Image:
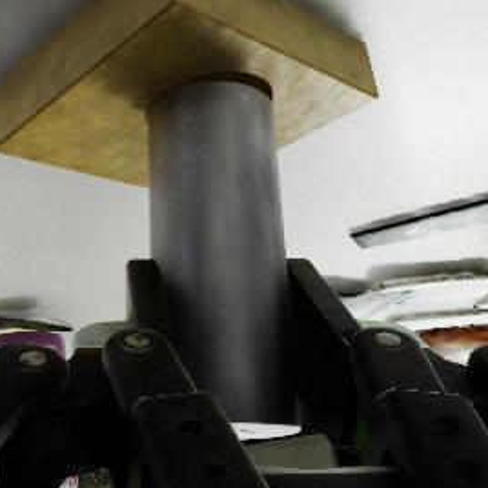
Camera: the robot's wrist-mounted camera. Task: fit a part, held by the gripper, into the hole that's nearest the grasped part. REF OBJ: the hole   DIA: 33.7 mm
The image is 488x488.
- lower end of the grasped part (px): (209, 117)
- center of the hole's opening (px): (208, 107)
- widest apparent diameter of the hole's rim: 131 px
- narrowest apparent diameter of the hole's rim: 62 px
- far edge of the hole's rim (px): (213, 135)
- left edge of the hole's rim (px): (145, 120)
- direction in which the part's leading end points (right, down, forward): [0.01, -0.94, 0.34]
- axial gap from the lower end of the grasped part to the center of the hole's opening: 6 mm
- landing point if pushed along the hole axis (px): (206, 97)
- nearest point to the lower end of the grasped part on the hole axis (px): (211, 126)
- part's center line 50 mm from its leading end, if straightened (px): (242, 307)
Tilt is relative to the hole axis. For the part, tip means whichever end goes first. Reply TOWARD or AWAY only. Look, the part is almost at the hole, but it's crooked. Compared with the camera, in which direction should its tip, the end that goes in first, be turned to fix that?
TOWARD
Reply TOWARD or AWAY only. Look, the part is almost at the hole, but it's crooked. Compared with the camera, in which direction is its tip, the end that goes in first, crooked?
AWAY
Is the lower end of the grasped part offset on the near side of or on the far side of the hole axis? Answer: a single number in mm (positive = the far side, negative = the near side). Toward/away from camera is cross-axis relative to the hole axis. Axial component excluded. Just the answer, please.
-5
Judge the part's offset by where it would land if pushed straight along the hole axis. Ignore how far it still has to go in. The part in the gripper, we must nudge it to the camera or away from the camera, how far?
Away from the camera, 5 mm.
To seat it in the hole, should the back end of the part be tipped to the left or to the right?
right
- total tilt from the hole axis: 7°
